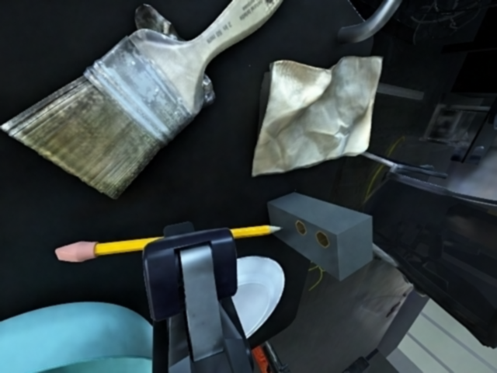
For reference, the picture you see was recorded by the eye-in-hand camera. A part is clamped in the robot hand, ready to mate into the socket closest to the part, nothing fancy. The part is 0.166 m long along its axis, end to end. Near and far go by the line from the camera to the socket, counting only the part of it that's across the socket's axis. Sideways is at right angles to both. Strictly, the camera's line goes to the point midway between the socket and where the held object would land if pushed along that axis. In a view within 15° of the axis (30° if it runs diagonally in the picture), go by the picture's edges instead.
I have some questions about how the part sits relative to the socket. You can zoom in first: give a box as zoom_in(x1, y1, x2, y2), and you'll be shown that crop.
zoom_in(240, 160, 340, 260)
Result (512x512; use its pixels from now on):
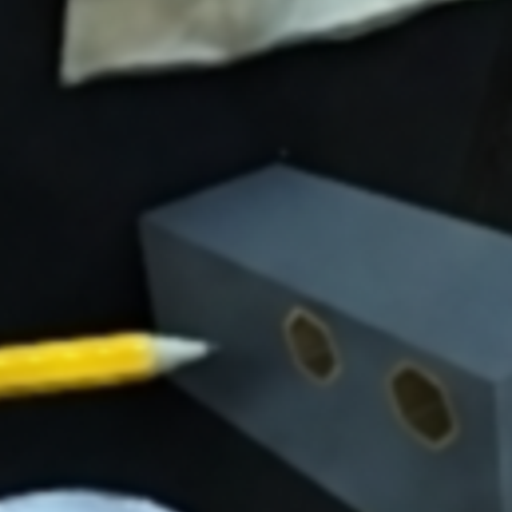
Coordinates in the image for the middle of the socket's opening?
[311, 346]
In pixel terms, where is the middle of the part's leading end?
[218, 347]
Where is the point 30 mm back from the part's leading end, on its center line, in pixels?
[54, 366]
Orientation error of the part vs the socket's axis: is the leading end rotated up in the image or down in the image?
Down
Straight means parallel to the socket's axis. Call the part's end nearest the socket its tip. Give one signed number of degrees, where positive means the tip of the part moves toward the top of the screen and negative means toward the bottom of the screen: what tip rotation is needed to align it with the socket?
16
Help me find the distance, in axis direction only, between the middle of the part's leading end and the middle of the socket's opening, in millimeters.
17.8 mm
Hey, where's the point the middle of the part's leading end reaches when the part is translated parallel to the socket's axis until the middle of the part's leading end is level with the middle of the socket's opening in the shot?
[297, 312]
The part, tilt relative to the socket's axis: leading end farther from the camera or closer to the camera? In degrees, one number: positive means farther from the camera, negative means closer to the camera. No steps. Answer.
-2
